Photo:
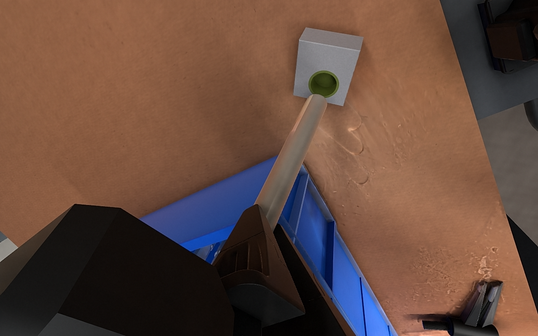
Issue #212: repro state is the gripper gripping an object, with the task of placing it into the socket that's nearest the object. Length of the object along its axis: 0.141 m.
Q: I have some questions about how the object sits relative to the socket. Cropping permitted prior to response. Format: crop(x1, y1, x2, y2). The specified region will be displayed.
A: crop(270, 60, 380, 170)
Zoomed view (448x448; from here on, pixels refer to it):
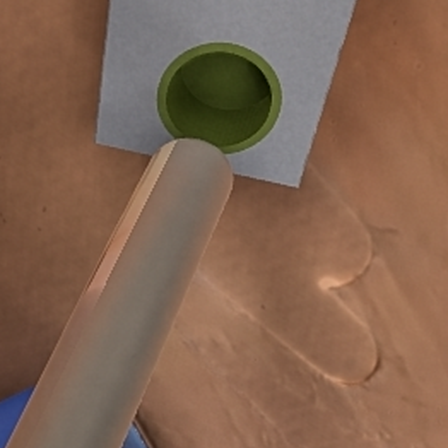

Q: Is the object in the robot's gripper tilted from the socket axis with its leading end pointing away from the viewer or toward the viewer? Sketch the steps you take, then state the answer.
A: If it were straight, the object would be seen about 37° from end-on
It's seen about 42° from end-on
Its rear end leans 42 - 37 = 5° away from the viewer, so its leading end points toward the viewer
Answer: Toward

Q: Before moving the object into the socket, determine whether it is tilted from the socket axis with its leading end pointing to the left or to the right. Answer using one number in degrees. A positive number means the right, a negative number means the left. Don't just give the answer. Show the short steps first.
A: Leading end at (193, 169)
50 mm back along its center line: (114, 340)
If it were straight, that would be at (135, 332)
The difference has a component of 17.7 px to the left
At about 5.42 px/mm, that's 17.7 / 5.42 = 3.3 mm
Its rear end leans asin(3.3 / 50) = 4° that way, so its leading end points to the right
Answer: +4

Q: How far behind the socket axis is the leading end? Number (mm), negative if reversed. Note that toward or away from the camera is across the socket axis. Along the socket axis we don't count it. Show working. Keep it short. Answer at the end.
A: Leading end at (193, 169), socket at (217, 101)
Gap along the axis ≈ 23.4 mm
Pushed straight in, it lands at (215, 107)
Its miss has a component of 6.9 px away from the viewer
Scale that way ≈ 3.97 px/mm
Offset = 6.9 / 3.97 = 1.7 mm
Answer: +1.7
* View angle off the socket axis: 34 degrees
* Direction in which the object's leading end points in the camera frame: [0.39, -0.77, 0.50]
